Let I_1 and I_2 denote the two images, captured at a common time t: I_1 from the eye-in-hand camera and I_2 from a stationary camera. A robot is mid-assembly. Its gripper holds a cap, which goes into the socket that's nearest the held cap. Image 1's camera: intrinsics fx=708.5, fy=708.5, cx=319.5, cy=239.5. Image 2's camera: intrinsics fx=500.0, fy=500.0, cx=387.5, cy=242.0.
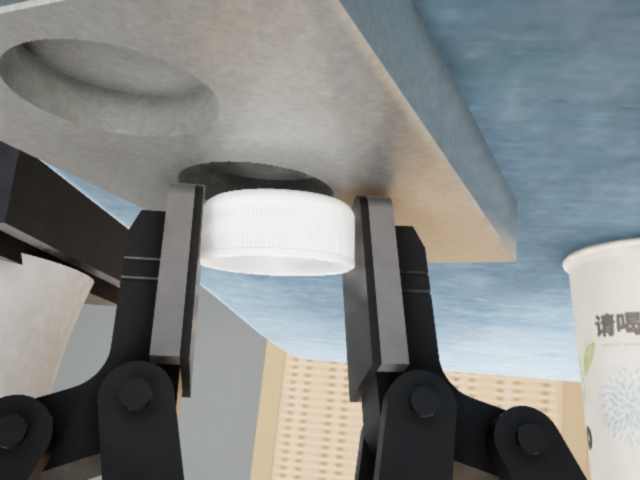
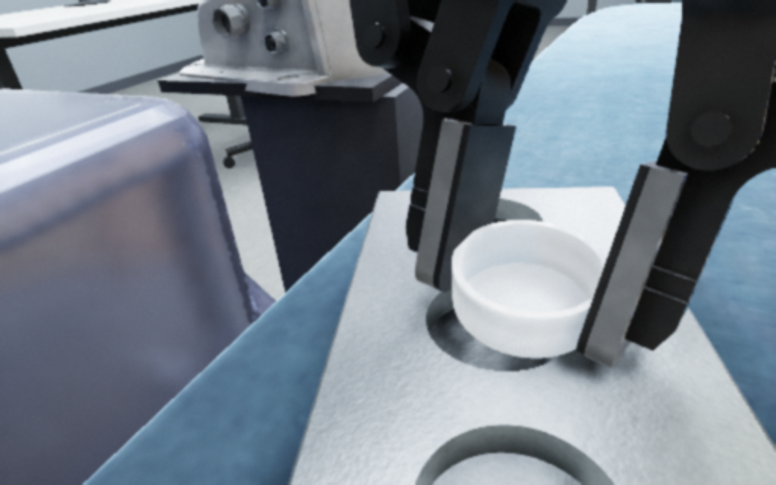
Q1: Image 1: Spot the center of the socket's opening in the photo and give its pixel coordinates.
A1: x=256, y=189

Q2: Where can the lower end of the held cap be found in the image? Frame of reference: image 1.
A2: x=279, y=203

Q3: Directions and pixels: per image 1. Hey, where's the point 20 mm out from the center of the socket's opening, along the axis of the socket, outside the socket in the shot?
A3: x=245, y=281

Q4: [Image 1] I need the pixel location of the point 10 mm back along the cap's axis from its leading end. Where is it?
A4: x=277, y=251

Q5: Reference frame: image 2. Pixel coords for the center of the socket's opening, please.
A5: x=497, y=318

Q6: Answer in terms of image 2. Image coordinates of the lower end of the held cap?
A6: x=523, y=308

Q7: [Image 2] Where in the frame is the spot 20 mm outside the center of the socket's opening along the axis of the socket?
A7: x=501, y=244

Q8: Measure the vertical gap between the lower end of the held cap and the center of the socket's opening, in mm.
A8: 3.3 mm

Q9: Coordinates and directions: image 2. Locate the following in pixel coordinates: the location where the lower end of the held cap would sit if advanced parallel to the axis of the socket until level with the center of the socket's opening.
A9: x=522, y=320

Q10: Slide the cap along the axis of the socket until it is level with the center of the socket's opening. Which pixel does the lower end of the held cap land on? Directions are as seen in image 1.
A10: x=280, y=188

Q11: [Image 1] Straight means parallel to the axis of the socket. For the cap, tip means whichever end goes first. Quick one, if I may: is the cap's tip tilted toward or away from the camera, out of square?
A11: Toward

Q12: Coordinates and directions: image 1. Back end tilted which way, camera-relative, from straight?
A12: Away from the camera.

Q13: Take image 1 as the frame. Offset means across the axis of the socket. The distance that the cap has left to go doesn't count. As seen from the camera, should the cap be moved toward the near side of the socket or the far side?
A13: far

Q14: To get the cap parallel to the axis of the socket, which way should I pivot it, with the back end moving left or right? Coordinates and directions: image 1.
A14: Left

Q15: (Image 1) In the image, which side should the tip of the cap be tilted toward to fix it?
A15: Right

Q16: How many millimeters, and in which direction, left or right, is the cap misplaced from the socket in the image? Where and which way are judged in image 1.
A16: 5.1 mm, right

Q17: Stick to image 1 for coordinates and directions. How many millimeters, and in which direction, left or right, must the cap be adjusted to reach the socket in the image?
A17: 5.1 mm, left

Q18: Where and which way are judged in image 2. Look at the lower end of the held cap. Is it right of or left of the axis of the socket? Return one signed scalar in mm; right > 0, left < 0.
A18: 5.6

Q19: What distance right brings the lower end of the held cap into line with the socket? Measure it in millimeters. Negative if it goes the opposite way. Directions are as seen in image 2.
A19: -5.6
